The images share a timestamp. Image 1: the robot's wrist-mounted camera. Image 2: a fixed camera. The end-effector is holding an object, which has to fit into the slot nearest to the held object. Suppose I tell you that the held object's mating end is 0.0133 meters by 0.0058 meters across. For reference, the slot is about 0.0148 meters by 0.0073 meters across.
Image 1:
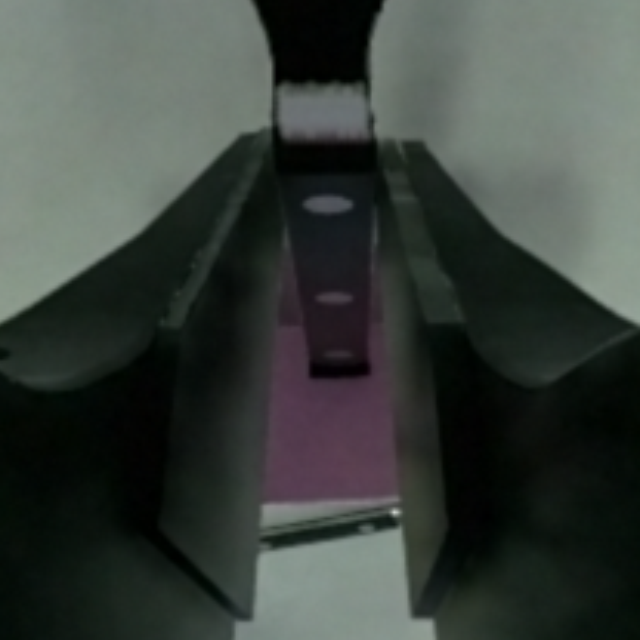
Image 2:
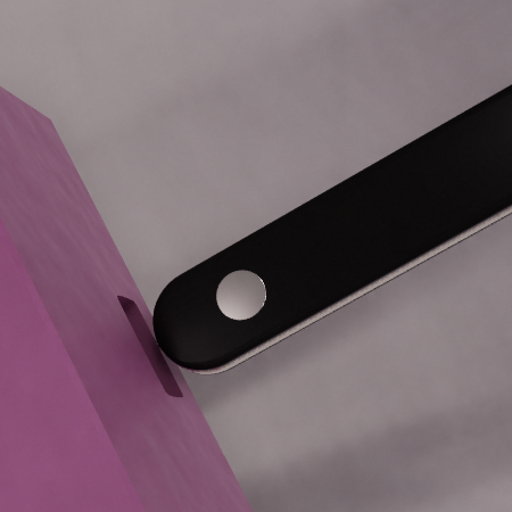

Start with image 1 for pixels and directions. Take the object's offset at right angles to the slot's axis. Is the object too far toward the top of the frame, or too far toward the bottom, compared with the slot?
Too far toward the top

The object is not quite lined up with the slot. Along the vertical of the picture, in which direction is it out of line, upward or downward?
Upward

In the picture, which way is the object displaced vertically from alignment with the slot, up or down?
Up

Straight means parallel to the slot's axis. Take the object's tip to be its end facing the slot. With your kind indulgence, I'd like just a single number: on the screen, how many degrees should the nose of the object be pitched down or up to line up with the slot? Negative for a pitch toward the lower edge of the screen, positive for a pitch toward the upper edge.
+4°

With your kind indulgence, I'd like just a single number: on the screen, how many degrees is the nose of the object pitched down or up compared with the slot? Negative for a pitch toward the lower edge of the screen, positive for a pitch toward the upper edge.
-4°

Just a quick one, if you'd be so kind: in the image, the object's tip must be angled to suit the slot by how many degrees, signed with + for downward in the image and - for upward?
-4°
